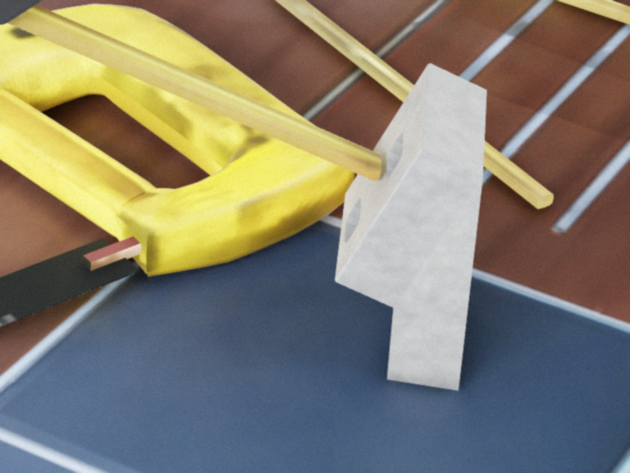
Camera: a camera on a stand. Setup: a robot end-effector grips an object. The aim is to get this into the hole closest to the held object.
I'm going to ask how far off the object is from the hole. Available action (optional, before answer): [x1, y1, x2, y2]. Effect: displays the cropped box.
[230, 60, 450, 280]
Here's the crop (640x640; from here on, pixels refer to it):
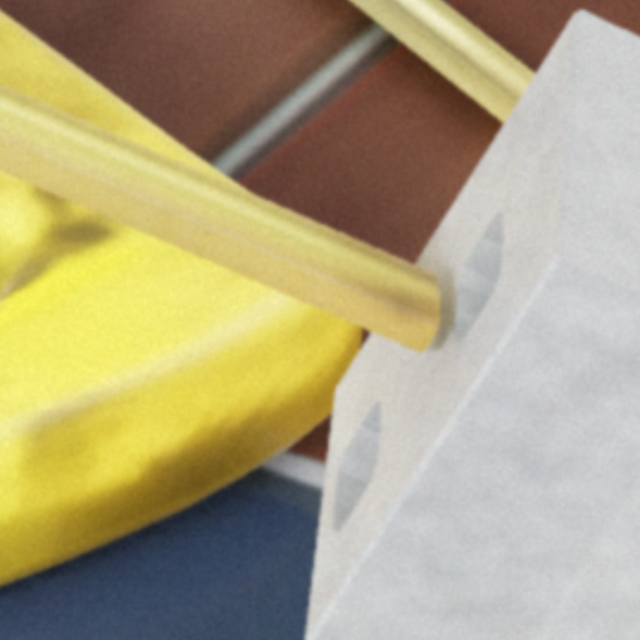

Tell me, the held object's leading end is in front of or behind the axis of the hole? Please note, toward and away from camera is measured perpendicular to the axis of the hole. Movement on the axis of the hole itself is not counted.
Behind

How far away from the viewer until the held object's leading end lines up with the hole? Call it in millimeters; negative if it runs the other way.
-5.0

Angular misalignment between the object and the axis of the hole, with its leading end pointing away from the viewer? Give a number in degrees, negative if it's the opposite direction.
6

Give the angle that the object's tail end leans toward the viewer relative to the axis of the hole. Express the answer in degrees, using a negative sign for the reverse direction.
6

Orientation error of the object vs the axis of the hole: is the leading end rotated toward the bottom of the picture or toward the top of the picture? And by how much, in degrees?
Up, 1°

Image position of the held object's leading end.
(427, 313)

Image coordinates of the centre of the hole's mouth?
(479, 277)

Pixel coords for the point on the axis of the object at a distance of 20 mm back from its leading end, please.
(250, 236)

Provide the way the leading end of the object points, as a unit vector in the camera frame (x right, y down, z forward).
[0.88, 0.37, 0.31]

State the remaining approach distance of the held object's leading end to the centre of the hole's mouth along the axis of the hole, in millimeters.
2.1 mm

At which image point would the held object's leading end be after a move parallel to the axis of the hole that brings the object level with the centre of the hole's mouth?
(446, 321)
